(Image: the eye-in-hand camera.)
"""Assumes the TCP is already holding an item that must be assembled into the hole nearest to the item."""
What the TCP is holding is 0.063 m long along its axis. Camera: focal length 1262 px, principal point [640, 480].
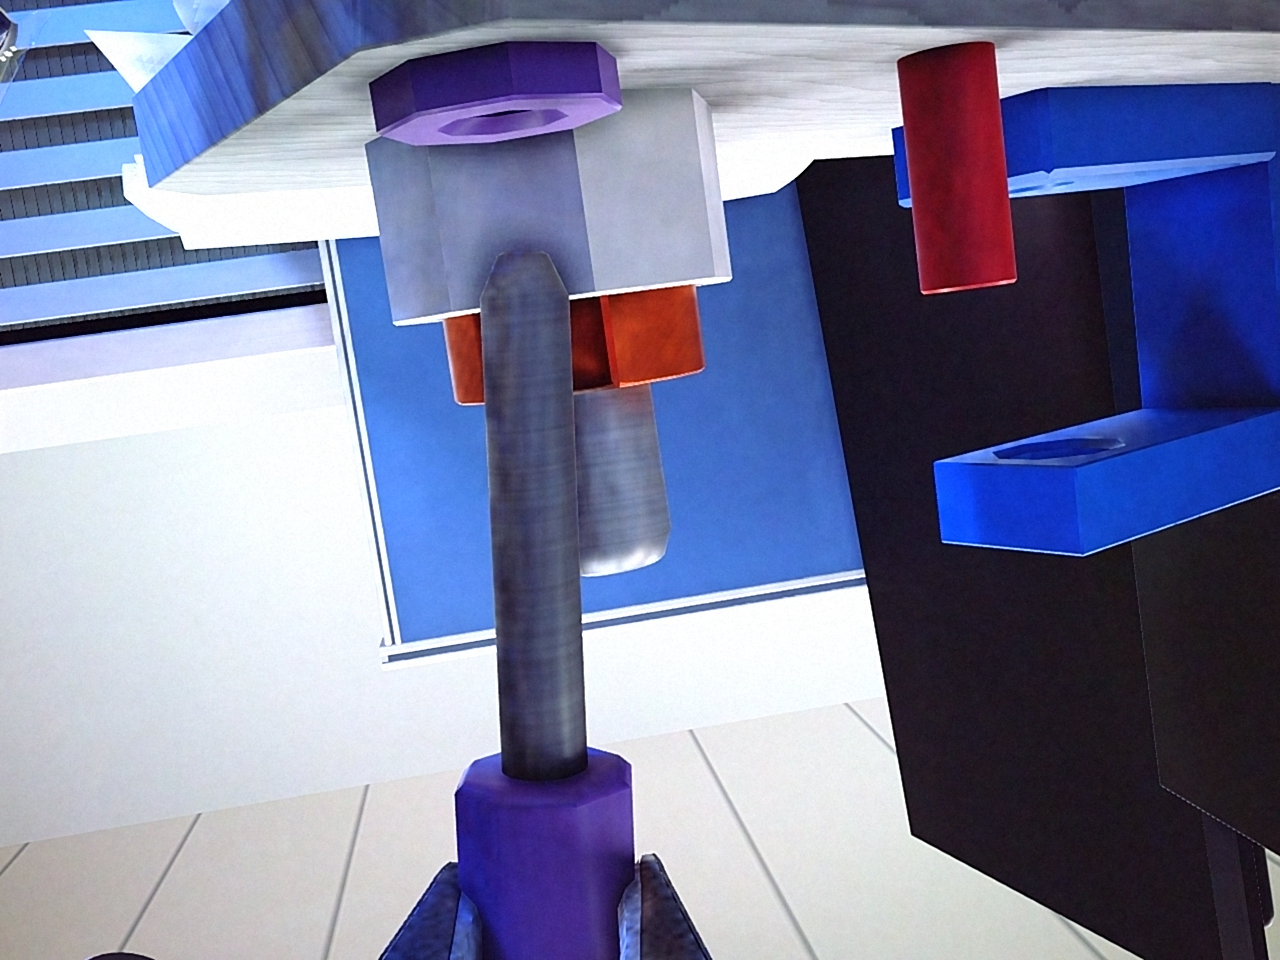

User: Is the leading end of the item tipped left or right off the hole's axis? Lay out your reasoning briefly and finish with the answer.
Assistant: Leading end at [522, 252]
50 mm back along its center line: [549, 870]
If it were straight, that would be at [610, 855]
The difference has a component of 62.2 px left
At about 12.16 px/mm, that's 62.2 / 12.16 = 5.1 mm
Its back end leans asin(5.1 / 50) = 6° that way, so its leading end points right
Final answer: right
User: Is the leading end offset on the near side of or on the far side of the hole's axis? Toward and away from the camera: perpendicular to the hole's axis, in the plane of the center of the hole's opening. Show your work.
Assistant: Leading end at [522, 252], hole at [502, 122]
Gap along the axis ≈ 10.2 mm
Pushed straight in, it lands at [503, 119]
Its miss has a component of 3.6 px to the near side
Scale that way ≈ 2.11 px/mm
Offset = 3.6 / 2.11 = 1.7 mm
Final answer: near side
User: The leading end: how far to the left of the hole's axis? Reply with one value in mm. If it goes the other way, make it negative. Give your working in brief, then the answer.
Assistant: Leading end at [522, 252], hole at [502, 122]
Gap along the axis ≈ 10.2 mm
Pushed straight in, it lands at [503, 119]
Its miss has a component of 1.7 px right
Scale that way ≈ 12.88 px/mm
Offset = 1.7 / 12.88 = 0.1 mm
Final answer: -0.1
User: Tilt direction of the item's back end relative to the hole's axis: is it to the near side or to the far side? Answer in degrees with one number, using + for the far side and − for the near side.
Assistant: -2
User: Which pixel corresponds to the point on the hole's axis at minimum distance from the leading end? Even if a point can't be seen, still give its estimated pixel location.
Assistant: [521, 253]
